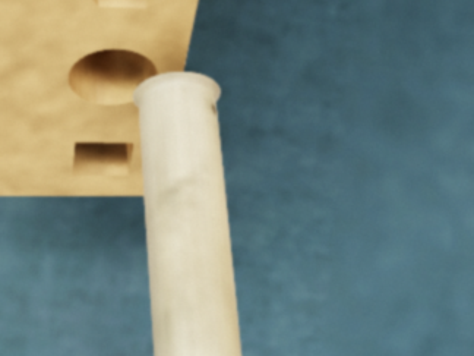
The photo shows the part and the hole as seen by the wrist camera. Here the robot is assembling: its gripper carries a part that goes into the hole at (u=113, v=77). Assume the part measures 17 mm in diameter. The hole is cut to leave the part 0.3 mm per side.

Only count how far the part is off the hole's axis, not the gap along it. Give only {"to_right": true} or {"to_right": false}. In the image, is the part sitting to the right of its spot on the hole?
{"to_right": true}

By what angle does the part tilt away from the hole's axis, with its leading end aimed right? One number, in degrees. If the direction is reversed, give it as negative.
+1

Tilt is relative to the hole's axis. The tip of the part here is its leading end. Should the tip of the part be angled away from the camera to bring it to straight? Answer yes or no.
yes

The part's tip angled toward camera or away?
toward

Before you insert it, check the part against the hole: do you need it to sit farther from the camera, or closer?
Farther

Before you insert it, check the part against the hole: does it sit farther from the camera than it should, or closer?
Closer

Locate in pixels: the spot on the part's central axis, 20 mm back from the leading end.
[183, 187]

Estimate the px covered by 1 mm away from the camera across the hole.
3.1

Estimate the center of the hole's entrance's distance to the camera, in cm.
22.4 cm

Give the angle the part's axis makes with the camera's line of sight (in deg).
59

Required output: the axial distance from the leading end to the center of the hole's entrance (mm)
7.1

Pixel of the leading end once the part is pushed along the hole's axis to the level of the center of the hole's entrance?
[173, 66]
